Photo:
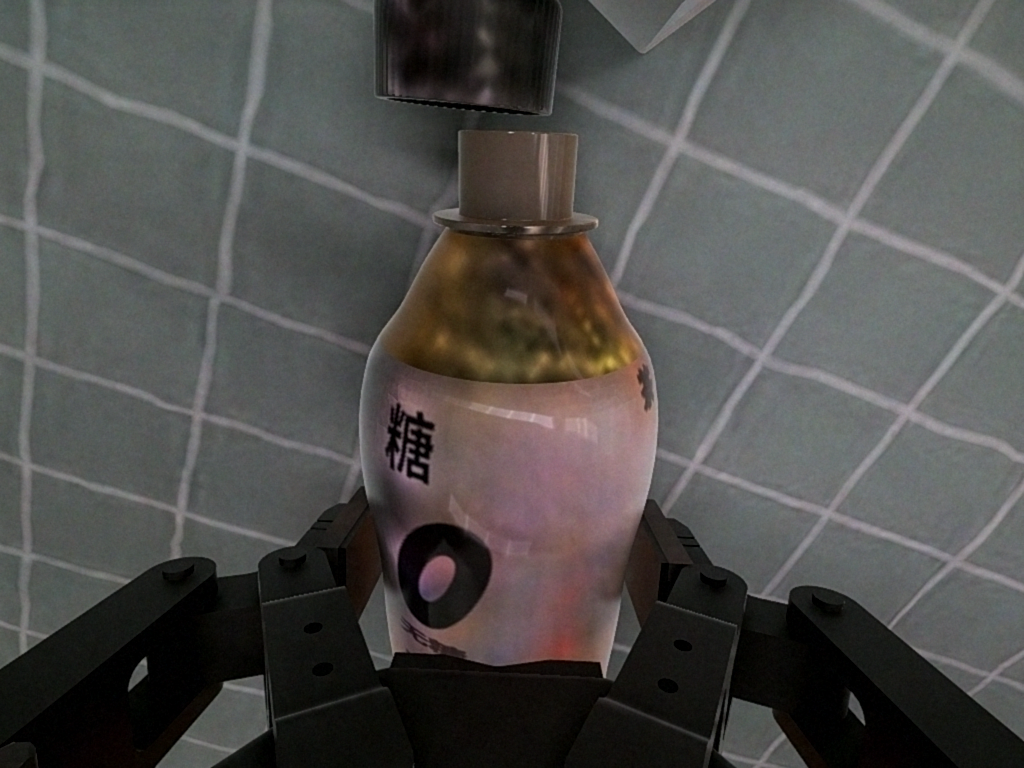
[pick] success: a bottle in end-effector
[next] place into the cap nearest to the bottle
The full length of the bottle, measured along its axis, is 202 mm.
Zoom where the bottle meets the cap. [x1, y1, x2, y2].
[240, 0, 670, 430]
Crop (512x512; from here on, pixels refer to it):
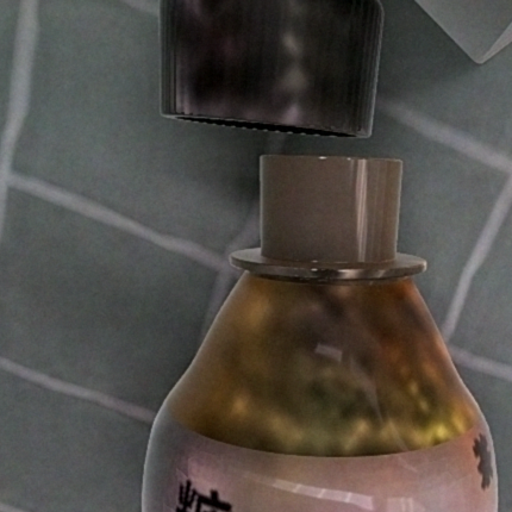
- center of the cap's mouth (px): (266, 126)
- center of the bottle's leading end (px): (331, 157)
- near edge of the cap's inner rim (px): (262, 122)
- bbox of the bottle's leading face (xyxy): [260, 154, 402, 160]
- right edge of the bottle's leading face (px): (402, 159)
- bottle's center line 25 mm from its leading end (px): (326, 319)
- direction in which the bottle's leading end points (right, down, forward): [0.03, -0.92, -0.39]
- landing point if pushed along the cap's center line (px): (333, 133)
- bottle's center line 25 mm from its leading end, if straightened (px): (318, 318)

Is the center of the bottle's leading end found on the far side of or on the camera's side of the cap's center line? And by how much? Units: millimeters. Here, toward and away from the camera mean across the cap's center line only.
Hard to tell from this view: probably between 4 mm to the camera's side and 9 mm to the far side. A closer look or another angle would help.

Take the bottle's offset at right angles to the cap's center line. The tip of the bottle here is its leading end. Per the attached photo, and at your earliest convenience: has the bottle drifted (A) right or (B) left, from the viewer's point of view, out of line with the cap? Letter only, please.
A

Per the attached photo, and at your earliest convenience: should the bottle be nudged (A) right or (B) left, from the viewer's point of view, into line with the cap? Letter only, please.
B

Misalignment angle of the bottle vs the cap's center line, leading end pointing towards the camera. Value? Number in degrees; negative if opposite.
-2

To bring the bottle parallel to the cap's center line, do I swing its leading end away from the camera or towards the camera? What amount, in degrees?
2 degrees towards

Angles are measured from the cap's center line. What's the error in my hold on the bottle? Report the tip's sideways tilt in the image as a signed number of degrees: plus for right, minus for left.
-3°

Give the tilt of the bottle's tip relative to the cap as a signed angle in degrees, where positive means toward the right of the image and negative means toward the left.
-3°
